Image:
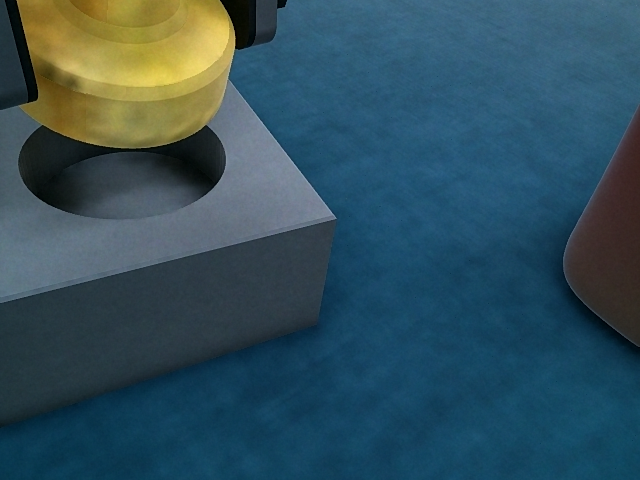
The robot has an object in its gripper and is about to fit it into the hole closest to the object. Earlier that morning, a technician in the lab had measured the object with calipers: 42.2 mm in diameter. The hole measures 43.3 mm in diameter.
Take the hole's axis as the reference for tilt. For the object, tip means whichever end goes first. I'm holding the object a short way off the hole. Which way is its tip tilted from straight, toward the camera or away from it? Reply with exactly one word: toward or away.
away

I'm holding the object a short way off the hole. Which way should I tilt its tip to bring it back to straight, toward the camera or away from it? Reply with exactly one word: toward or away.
toward

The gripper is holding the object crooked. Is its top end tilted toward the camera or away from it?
toward

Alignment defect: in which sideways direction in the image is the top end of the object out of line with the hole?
Right

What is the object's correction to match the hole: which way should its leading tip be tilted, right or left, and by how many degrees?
Right, 7 degrees

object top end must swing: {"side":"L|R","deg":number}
{"side":"L","deg":7}
